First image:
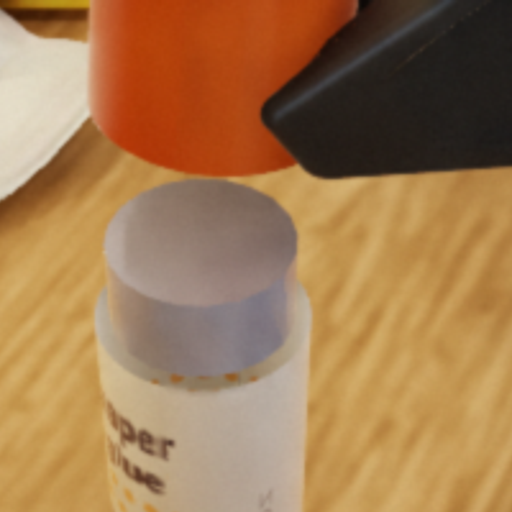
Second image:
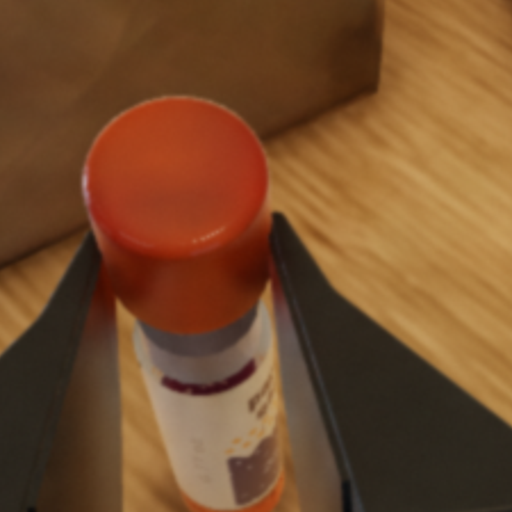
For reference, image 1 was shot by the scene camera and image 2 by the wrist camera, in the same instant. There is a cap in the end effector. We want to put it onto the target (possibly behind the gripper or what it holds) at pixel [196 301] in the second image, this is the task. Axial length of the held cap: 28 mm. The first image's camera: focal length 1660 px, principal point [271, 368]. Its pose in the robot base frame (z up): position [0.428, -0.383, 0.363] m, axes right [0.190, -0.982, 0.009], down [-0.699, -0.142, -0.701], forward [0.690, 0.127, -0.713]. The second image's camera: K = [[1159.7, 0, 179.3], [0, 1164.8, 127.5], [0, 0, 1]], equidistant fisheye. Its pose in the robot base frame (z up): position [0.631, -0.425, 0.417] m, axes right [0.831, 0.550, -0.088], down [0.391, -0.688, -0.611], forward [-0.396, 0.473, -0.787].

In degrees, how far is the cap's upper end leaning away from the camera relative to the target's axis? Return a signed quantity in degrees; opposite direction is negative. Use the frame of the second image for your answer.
-6
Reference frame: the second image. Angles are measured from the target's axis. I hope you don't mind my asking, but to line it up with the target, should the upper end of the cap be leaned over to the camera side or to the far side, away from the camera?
Far side
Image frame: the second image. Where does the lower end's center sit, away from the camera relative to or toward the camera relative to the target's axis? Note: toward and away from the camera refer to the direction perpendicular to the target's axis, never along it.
Toward
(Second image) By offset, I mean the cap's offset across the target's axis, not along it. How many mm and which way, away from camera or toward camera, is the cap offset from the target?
2.1 mm toward the camera.
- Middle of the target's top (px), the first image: [200, 239]
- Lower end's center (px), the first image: [214, 103]
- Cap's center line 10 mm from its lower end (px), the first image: [221, 19]
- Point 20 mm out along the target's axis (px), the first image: [196, 94]
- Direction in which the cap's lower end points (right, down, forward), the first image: [-0.09, 0.74, 0.67]
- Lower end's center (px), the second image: [189, 257]
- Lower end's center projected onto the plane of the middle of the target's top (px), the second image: [197, 311]
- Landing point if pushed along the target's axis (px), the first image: [217, 234]
